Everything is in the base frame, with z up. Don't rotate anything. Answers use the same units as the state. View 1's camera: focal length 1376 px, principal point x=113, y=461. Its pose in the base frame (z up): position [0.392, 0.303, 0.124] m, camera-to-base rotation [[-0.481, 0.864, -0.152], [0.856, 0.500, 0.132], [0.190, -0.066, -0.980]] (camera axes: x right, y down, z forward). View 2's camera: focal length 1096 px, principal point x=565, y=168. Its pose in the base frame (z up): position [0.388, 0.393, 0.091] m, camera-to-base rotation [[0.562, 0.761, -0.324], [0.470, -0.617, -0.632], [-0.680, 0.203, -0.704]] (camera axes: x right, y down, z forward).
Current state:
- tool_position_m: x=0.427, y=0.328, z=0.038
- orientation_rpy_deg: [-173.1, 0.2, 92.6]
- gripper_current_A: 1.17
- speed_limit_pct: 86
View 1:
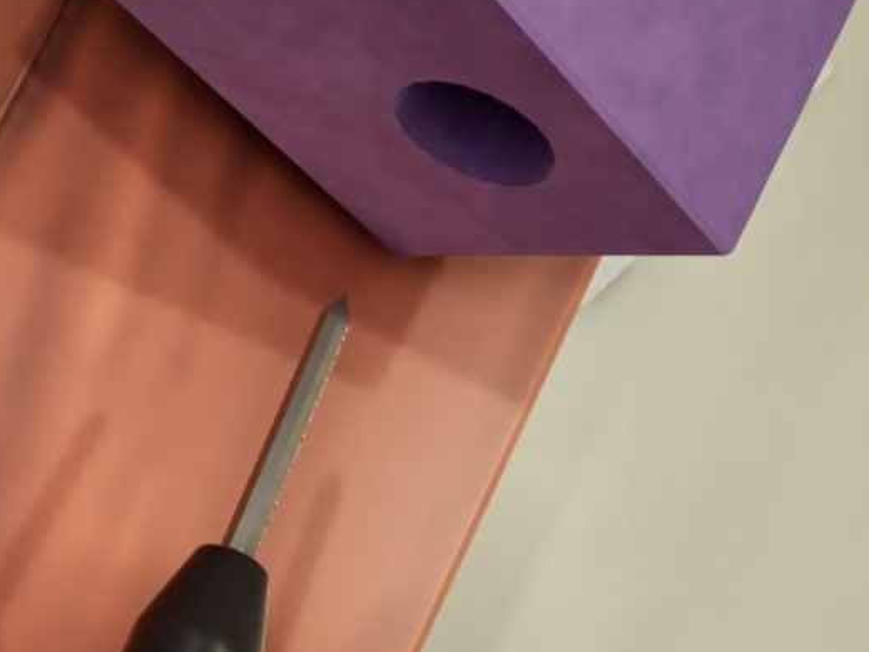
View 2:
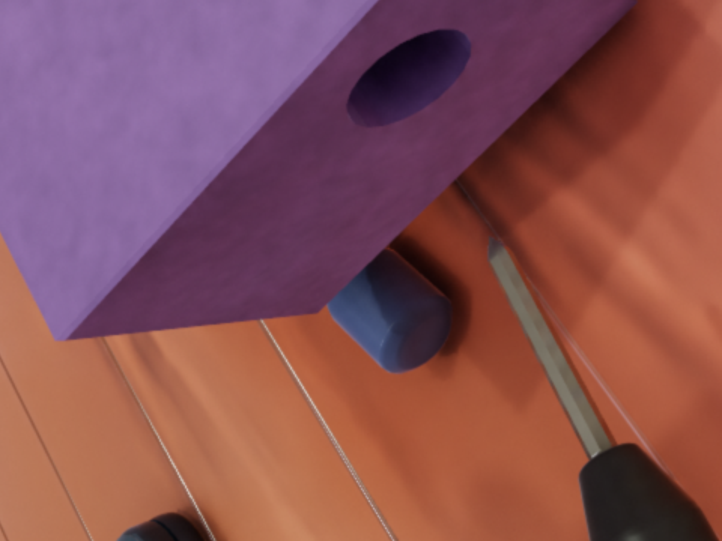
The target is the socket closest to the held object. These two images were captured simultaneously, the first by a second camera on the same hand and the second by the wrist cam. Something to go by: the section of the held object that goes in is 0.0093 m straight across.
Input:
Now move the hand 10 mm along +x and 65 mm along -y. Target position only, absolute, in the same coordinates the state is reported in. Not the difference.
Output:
x=0.437, y=0.263, z=0.038

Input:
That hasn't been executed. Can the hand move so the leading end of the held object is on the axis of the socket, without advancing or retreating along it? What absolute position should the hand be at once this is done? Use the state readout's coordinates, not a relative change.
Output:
x=0.427, y=0.331, z=0.038
